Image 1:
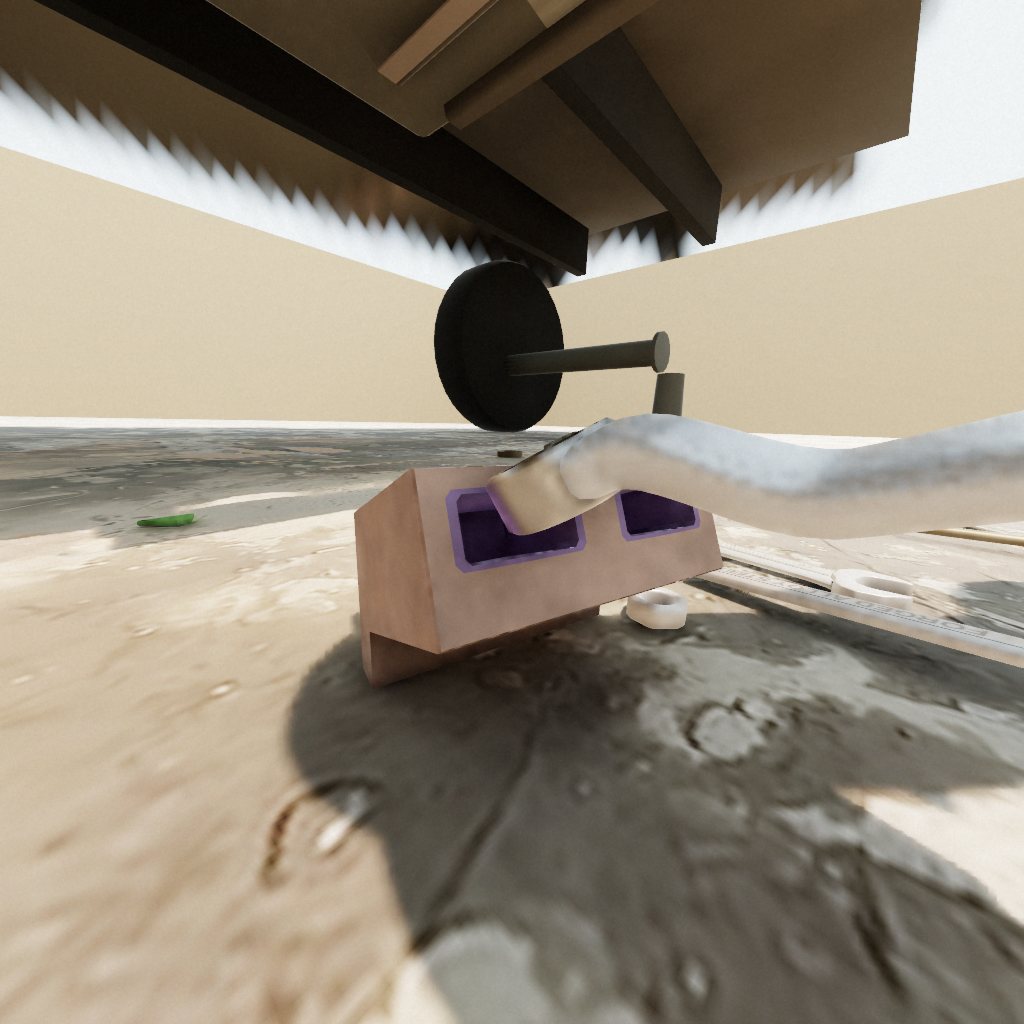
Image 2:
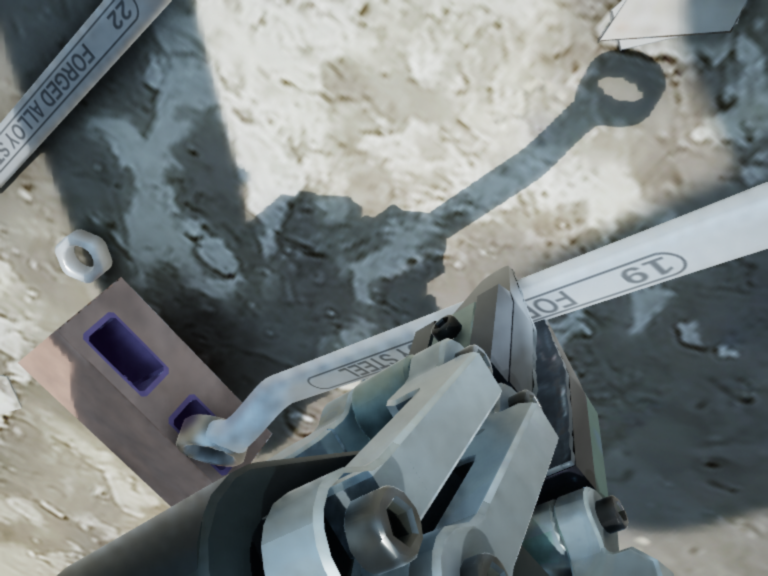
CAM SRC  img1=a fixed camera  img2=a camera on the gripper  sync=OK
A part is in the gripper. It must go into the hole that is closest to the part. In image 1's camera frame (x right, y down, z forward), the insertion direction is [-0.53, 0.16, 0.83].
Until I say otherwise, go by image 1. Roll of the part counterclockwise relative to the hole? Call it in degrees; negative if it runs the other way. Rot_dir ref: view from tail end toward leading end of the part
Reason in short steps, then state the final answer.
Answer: Across its leading end, its midline runs from [509, 467] to [533, 514]
Matched to the hole, that would run from [517, 465] to [525, 517]
So it's rolled about 22° counterclockwise
So: 22
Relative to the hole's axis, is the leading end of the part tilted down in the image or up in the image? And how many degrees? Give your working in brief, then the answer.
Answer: Leading end at [521, 491]
50 mm back along its center line: [783, 394]
If it were straight, that would be at [784, 393]
The difference has a component of 0.9 px down in the image
At about 9.61 px/mm, that's 0.9 / 9.61 = 0.1 mm
Its tail end leans asin(0.1 / 50) = 0° that way
So: 0°
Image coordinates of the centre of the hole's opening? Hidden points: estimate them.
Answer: [522, 522]
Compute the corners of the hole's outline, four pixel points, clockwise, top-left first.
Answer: [455, 494], [569, 485], [580, 546], [466, 567]
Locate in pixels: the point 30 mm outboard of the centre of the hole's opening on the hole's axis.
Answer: [637, 492]
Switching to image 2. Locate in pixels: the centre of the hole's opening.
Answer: [208, 434]
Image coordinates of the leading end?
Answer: [197, 445]
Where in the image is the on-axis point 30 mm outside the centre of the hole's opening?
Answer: [247, 421]
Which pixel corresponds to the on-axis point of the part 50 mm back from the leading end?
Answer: [267, 424]
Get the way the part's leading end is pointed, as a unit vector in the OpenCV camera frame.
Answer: [-0.66, 0.31, 0.68]
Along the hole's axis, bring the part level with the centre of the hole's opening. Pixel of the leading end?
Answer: [196, 446]
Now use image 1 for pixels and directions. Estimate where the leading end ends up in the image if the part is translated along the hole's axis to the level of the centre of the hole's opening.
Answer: [519, 492]
